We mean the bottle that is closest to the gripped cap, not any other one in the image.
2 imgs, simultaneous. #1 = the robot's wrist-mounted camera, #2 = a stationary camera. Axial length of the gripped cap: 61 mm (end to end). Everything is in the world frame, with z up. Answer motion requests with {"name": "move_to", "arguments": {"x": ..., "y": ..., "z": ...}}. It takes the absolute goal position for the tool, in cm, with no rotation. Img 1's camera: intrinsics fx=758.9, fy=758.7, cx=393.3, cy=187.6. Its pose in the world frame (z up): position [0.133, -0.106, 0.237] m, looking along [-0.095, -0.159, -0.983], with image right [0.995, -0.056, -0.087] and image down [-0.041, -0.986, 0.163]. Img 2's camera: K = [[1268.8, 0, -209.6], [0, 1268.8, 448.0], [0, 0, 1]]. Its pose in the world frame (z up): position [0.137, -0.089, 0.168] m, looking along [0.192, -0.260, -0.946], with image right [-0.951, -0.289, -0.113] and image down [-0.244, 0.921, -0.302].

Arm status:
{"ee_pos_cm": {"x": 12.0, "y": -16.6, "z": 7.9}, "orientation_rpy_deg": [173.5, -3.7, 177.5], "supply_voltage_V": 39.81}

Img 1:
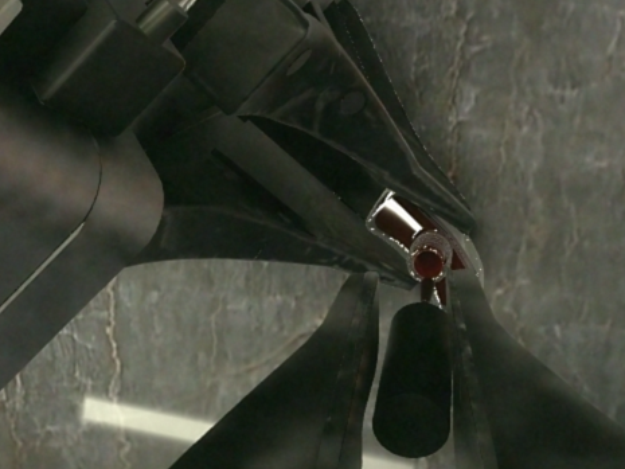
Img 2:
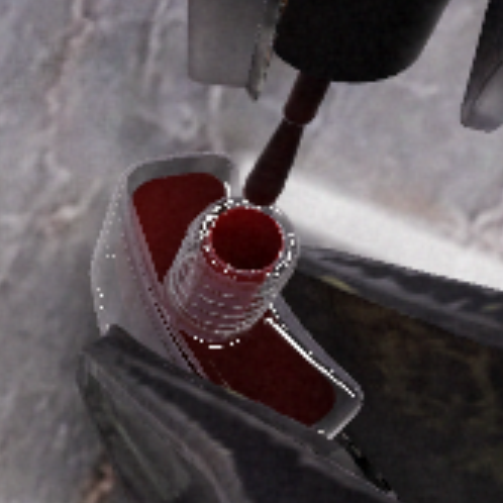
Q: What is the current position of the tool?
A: {"x": 12.0, "y": -16.6, "z": 7.9}
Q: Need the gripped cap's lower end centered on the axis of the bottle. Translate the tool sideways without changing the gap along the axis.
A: {"name": "move_to", "arguments": {"x": 12.0, "y": -16.1, "z": 7.9}}
